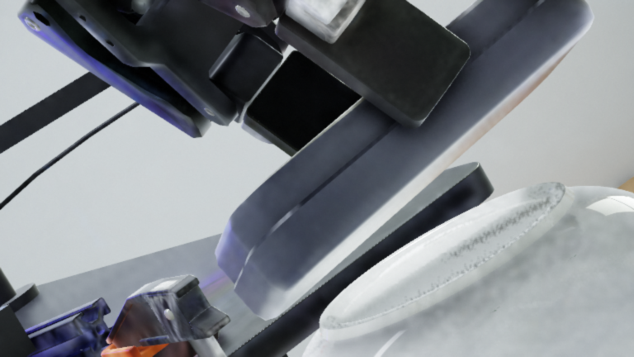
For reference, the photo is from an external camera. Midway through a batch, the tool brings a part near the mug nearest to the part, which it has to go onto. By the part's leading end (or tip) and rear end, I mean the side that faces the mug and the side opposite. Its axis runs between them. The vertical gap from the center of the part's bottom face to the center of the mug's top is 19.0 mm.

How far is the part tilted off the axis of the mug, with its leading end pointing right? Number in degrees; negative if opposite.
13
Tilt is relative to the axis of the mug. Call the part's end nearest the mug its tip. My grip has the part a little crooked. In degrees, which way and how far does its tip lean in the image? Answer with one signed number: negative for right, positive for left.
-13°
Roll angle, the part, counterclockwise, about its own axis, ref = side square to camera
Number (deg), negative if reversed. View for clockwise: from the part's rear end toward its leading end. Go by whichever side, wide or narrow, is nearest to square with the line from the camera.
19
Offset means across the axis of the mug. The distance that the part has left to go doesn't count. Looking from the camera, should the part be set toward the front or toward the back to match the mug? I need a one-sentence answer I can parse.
It should be set toward the back.
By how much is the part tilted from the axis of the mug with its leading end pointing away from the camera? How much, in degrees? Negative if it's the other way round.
-12
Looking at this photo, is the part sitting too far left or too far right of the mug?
It's sitting too far right.
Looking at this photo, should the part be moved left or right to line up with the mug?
It should be moved left.
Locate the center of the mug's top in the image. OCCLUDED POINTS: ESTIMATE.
x=441, y=254
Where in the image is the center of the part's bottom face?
x=430, y=174
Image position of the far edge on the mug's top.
x=428, y=230
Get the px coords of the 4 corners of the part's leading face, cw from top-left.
x=294, y=284, x=614, y=3, x=541, y=84, x=258, y=335
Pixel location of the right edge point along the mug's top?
x=566, y=183
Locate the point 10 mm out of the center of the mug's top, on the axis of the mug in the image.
x=420, y=217
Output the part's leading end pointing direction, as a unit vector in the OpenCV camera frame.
[0.67, 0.74, -0.09]
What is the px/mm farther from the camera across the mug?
0.8
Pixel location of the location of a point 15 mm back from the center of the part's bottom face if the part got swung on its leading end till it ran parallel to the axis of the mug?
x=398, y=118
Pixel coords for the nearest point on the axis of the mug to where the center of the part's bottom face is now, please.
x=401, y=185
